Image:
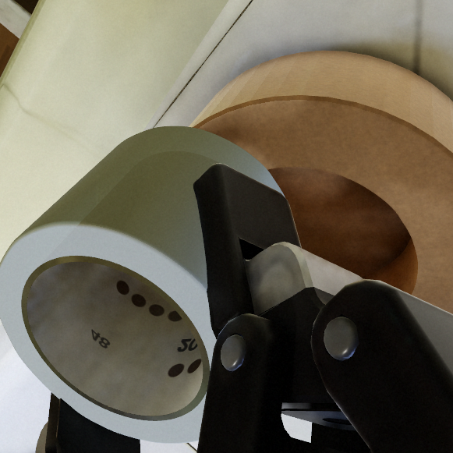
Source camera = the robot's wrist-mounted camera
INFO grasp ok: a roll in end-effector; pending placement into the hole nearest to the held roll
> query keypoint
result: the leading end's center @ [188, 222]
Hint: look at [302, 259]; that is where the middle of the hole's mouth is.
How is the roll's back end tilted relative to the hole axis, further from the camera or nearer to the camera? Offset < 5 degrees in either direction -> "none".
none
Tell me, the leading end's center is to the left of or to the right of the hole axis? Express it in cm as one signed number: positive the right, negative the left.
-3.21
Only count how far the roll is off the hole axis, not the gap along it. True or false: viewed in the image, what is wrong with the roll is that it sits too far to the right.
False
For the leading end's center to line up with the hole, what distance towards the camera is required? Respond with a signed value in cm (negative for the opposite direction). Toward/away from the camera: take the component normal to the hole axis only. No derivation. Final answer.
-0.46
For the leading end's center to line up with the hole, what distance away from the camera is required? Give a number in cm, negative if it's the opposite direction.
+0.46
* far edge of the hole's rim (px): [266, 324]
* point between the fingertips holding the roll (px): [161, 247]
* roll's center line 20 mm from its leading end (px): [161, 264]
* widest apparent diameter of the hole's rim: 219 px
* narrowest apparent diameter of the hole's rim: 166 px
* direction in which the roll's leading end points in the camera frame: [0.40, -0.45, 0.80]
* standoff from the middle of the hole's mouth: 1.20 cm
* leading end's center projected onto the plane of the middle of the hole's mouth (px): [202, 200]
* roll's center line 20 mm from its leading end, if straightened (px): [161, 265]
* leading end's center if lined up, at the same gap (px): [294, 285]
